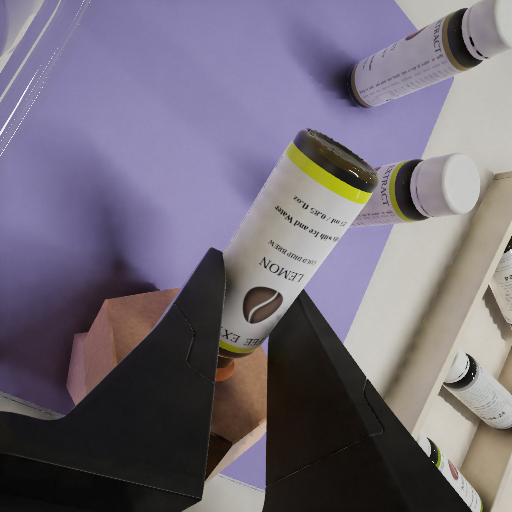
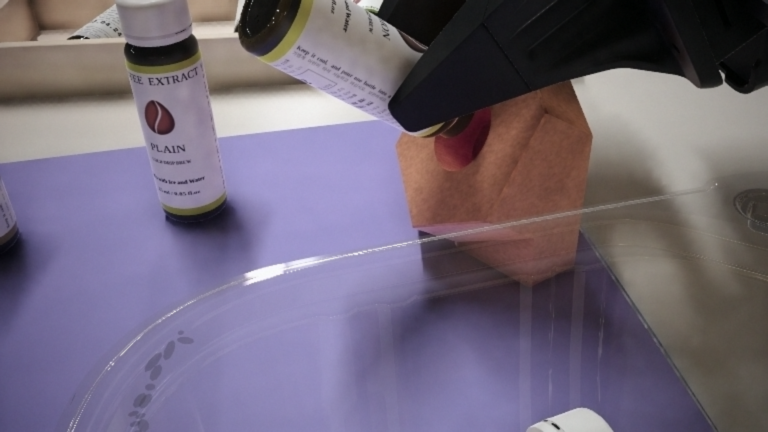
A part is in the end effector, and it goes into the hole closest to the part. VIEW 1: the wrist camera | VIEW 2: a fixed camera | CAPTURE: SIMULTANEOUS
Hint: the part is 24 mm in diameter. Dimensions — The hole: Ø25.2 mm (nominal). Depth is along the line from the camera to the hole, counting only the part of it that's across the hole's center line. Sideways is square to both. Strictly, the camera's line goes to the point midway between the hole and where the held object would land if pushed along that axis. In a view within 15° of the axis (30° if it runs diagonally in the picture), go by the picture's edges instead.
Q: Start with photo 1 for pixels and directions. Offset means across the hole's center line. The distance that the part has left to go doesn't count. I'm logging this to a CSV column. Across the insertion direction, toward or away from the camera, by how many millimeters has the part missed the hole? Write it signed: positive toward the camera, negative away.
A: 4.2
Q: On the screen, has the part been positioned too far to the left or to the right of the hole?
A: It has been positioned too far to the right.
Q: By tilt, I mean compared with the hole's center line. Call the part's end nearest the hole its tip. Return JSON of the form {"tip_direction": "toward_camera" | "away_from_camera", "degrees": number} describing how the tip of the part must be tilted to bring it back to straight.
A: {"tip_direction": "toward_camera", "degrees": 5}
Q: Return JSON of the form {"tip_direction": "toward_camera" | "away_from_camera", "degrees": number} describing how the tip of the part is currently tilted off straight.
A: {"tip_direction": "away_from_camera", "degrees": 5}
